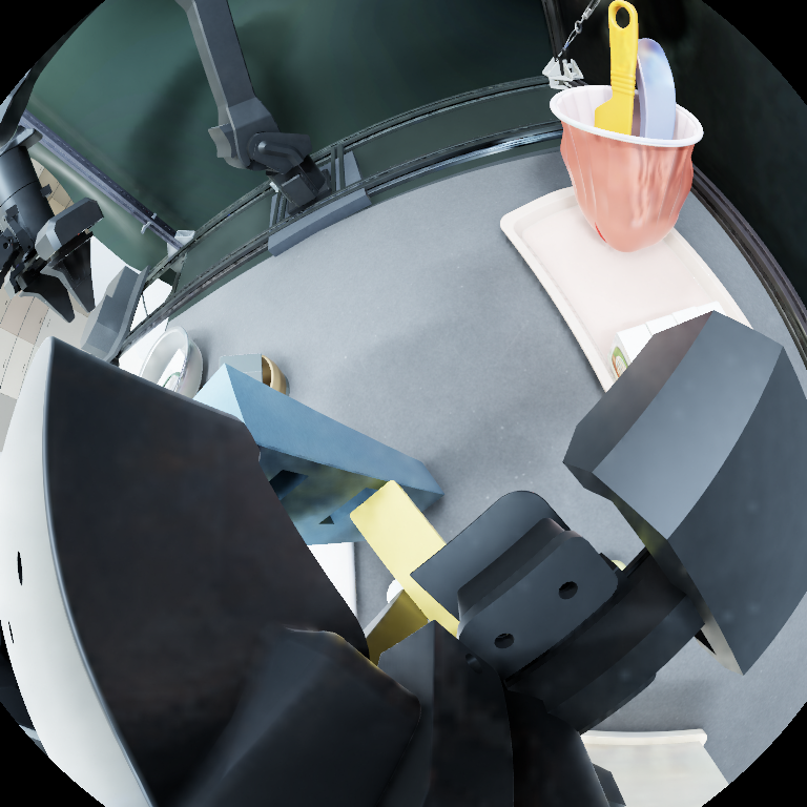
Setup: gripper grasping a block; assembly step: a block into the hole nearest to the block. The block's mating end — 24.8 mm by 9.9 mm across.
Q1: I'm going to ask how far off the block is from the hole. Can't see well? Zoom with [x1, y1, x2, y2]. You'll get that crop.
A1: [290, 440, 450, 600]
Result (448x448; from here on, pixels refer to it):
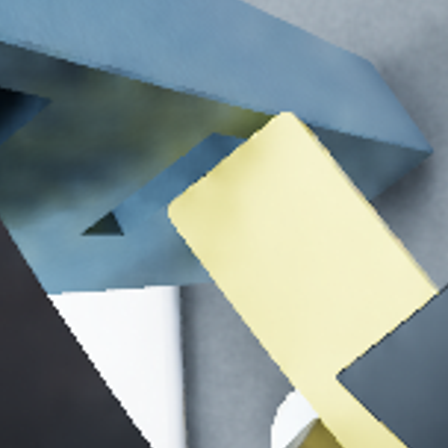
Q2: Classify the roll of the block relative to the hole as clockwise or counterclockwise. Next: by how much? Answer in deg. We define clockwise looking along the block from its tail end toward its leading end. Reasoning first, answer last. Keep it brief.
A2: Across its leading end, its midline runs from (173, 209) to (294, 113)
Matched to the hole, that would run from (179, 209) to (290, 111)
So it's rolled about 11° clockwise
Answer: clockwise, 11 degrees
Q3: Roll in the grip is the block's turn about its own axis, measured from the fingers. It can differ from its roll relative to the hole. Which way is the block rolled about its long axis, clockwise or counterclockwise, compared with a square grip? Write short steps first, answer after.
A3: Across its leading end, its midline runs from (173, 209) to (294, 113)
Square in the fingers, that would run from (178, 209) to (290, 111)
So it's rolled about 9° clockwise
Answer: clockwise
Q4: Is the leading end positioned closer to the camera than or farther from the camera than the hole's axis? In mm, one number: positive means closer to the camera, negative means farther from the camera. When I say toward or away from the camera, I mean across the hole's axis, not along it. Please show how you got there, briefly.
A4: Leading end at (233, 161), hole at (165, 187)
Gap along the axis ≈ 1.5 mm
Pushed straight in, it lands at (228, 154)
Its miss has a component of 2.3 px farther from the camera
Scale that way ≈ 2.0 px/mm
Offset = 2.3 / 2.0 = 1.2 mm
Answer: -1.2
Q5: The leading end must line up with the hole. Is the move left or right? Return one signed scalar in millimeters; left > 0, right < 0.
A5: 11.2
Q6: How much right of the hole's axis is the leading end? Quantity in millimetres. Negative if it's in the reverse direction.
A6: 11.2
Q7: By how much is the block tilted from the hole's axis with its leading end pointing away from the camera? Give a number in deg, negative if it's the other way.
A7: -2
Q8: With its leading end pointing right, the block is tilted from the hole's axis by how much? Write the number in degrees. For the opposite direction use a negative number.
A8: -5
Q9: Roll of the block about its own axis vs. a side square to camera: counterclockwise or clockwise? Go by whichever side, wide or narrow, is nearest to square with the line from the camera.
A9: counterclockwise
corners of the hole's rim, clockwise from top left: (79, 234), (212, 132), (250, 140), (124, 235)
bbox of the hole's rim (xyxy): [79, 132, 250, 235]
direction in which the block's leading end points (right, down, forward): [-0.60, -0.68, 0.42]
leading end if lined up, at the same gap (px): (170, 195)
